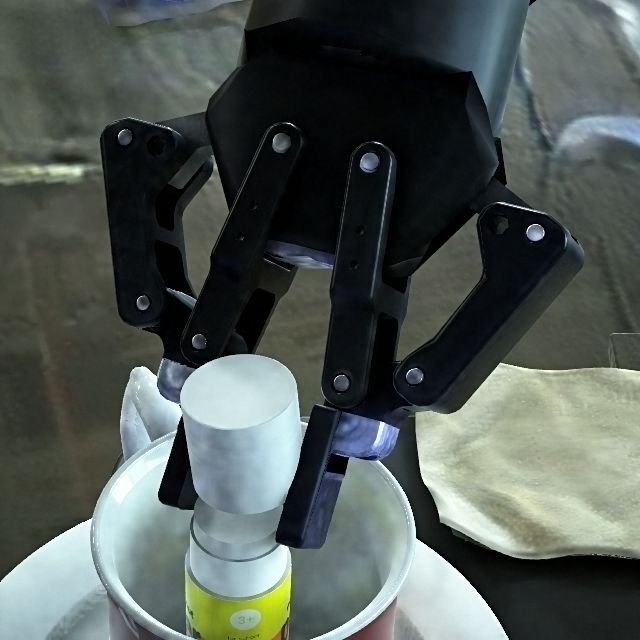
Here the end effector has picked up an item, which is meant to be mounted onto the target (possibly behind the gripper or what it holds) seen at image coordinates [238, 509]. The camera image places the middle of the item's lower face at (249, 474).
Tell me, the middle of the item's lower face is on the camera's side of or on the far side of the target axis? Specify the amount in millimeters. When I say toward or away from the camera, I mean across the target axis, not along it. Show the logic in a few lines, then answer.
Leading end at (249, 474), target at (238, 509)
Gap along the axis ≈ 12.0 mm
Pushed straight on, it lands at (248, 505)
Its miss has a component of 3.6 px away from the camera
Scale that way ≈ 2.66 px/mm
Offset = 3.6 / 2.66 = 1.4 mm
So: 1.4 mm to the far side
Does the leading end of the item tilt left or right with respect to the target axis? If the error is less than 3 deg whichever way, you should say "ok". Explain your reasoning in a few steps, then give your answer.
Leading end at (249, 474)
20 mm back along its center line: (242, 418)
If it were straight, that would be at (250, 419)
The difference has a component of 8.2 px left
At about 3.84 px/mm, that's 8.2 / 3.84 = 2.1 mm
Its back end leans asin(2.1 / 20) = 6° that way, so its leading end points right
So: Right
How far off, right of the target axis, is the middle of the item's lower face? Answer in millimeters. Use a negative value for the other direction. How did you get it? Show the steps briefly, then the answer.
Leading end at (249, 474), target at (238, 509)
Gap along the axis ≈ 12.0 mm
Pushed straight on, it lands at (248, 505)
Its miss has a component of 10.0 px right
Scale that way ≈ 3.67 px/mm
Offset = 10.0 / 3.67 = 2.7 mm
So: 2.7
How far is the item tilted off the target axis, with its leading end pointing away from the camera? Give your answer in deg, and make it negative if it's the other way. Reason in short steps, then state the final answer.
If it were straight, the item would be seen about 45° from end-on
It's seen about 47° from end-on
Its back end leans 47 - 45 = 2° away from the camera, so its leading end points towards the camera
So: -2
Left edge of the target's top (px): (193, 509)
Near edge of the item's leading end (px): (248, 514)
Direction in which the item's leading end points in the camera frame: [0.07, 0.79, 0.61]
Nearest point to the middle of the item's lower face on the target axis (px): (239, 478)
